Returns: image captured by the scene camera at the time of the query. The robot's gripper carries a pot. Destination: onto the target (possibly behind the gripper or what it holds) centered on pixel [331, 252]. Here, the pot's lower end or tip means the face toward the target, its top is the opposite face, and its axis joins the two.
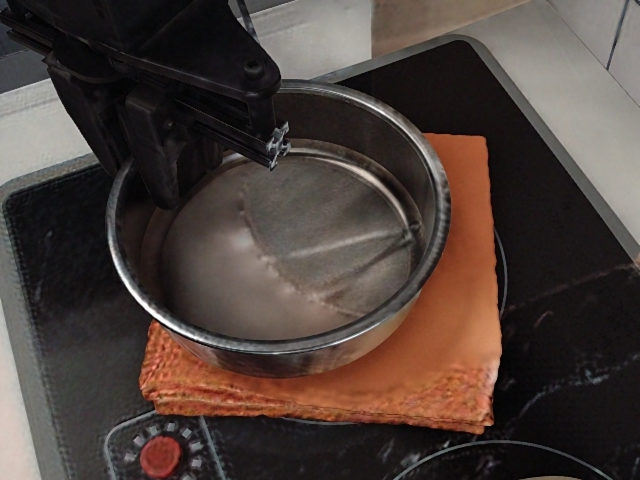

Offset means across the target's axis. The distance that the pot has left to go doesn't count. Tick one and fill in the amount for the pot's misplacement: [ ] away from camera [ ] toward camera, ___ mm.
Toward camera, 1.2 mm

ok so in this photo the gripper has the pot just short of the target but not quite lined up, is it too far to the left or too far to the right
too far to the left

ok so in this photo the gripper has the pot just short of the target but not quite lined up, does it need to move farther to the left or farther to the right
farther to the right

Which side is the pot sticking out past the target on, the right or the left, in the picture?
left
